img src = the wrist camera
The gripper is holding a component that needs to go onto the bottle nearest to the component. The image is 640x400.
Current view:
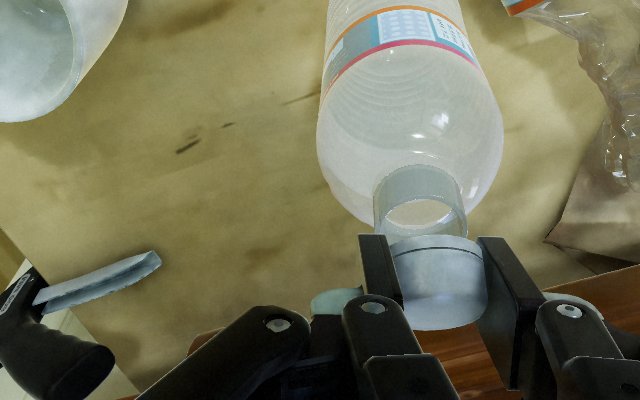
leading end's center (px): (429, 257)
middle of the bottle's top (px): (421, 233)
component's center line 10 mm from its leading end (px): (432, 294)
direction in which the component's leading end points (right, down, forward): [-0.01, -0.86, 0.51]
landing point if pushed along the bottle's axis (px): (423, 220)
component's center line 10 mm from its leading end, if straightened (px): (432, 283)

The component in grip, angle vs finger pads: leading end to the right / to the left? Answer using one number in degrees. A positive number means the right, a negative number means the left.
-1

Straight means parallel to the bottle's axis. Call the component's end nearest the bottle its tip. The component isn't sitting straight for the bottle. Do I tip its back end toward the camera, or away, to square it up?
Toward

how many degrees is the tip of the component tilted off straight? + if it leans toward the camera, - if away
+25°

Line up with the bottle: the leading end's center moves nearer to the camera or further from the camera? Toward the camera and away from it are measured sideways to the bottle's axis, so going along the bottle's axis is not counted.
further
